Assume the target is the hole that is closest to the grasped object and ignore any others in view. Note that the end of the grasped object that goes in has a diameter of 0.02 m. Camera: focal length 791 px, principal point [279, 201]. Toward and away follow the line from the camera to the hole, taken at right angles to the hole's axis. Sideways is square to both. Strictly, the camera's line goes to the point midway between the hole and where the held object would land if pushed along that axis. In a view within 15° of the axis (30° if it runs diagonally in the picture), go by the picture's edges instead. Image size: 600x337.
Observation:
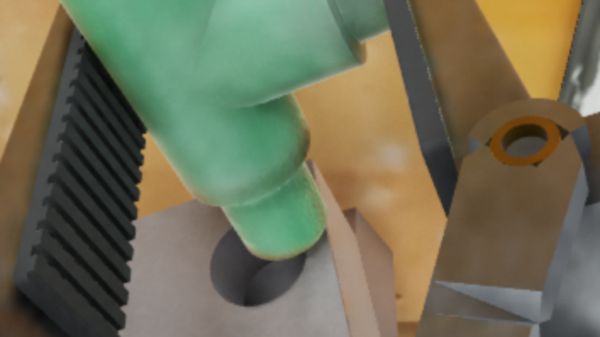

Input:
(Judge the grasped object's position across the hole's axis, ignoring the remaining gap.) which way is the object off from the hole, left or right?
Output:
right
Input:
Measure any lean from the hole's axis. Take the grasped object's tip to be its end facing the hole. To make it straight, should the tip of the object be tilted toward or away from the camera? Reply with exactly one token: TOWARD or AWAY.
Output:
AWAY
